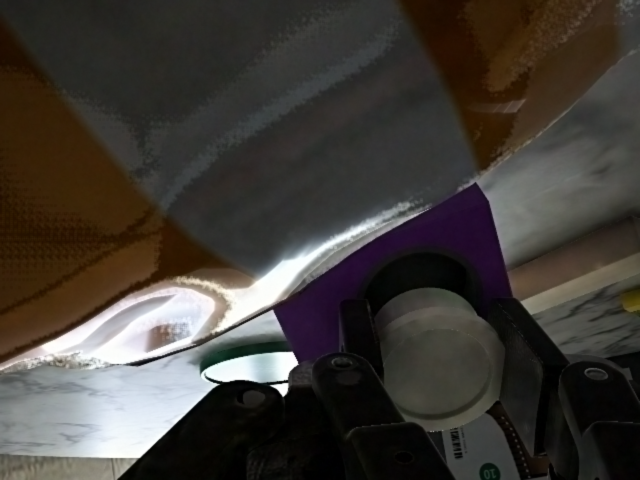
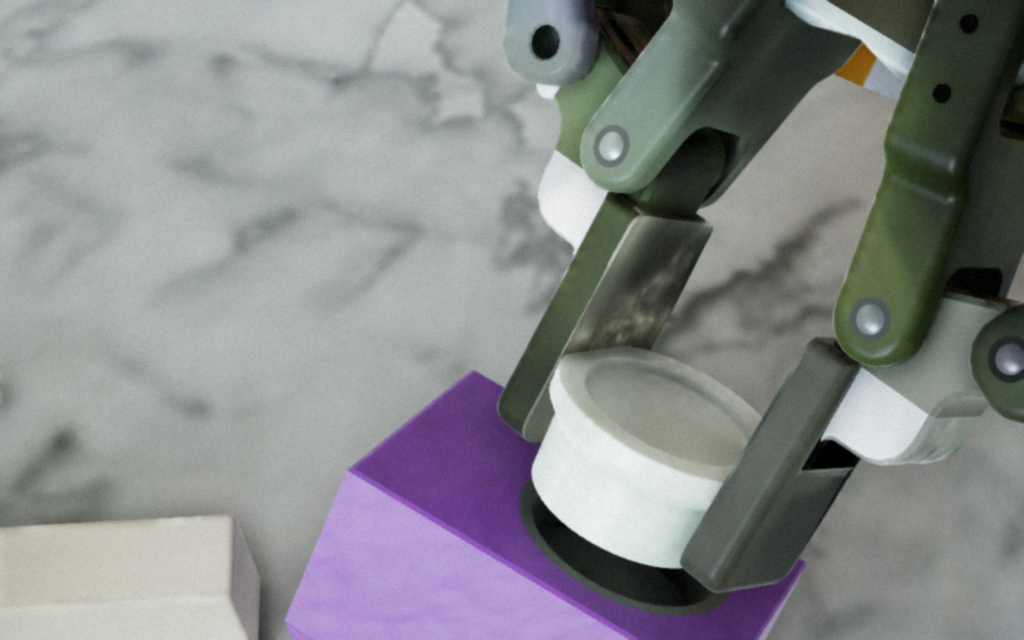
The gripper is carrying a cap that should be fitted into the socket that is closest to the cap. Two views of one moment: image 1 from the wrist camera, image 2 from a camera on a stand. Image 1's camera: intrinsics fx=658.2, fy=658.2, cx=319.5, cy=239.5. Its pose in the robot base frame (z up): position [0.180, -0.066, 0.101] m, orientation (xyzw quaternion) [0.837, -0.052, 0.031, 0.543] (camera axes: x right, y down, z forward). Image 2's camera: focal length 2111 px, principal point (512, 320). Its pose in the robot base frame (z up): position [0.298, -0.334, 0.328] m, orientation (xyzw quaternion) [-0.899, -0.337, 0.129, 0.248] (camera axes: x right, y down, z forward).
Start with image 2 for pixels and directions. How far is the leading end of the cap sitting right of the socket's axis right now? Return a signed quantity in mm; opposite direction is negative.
-2.4

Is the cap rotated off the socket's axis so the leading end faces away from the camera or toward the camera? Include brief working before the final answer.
If it were straight, the cap would be seen about 60° from end-on
It's seen about 63° from end-on
Its tail end leans 63 - 60 = 3° away from the camera, so its leading end points toward the camera
=> toward

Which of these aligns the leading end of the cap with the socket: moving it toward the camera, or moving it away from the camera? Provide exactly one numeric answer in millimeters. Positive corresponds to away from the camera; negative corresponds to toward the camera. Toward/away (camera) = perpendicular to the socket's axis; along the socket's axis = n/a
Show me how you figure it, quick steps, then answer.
Image 2: leading end at (624, 506), socket at (626, 538)
Image 1: leading end at (424, 335), socket at (419, 301)
Let g be the gap along the axis, d the offset away from image 2's camera, and s the offset to the right in image 2
s ≈ -2.4 mm
In image 2 it looks 4.0 mm out along the axis: 0.86 g + 0.5 d = 4.0
In image 1 it looks 8.5 mm out along the axis: 0.57 g - 0.81 d - 0.1 s = 8.5
Solving: g = 7.5 mm, d = -4.9 mm
=> 4.9
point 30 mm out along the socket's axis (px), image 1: (444, 375)
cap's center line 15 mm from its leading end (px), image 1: (435, 371)
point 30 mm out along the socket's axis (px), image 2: (708, 373)
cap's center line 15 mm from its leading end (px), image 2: (665, 420)
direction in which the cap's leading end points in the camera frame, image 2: [-0.37, 0.84, 0.41]
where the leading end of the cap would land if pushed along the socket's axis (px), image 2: (604, 546)
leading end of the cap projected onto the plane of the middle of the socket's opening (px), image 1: (418, 318)

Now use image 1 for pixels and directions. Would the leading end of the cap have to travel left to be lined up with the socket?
no

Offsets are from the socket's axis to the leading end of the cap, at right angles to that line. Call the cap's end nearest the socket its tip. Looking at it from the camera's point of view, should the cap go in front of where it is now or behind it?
front

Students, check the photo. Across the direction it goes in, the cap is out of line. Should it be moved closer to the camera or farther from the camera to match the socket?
Closer
